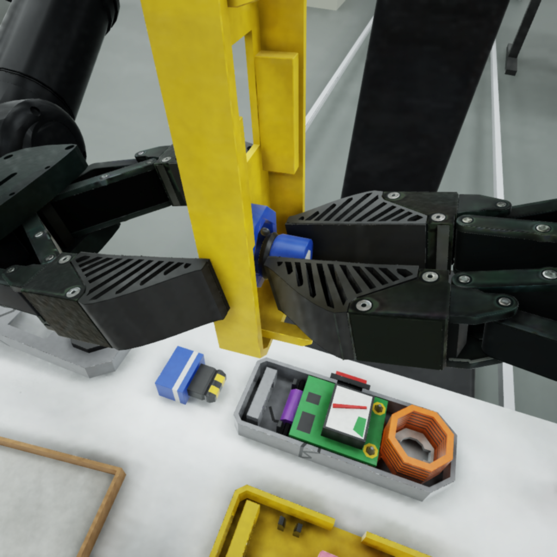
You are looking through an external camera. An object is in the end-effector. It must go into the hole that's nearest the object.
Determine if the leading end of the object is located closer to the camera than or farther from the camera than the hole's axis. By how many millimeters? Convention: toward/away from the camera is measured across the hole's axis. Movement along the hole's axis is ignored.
farther, 2 mm
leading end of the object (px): (265, 255)
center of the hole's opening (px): (263, 248)
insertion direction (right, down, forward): [-0.95, -0.19, 0.24]

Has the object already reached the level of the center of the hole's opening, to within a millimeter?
yes
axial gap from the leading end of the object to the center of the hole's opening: 1 mm
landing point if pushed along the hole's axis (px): (264, 254)
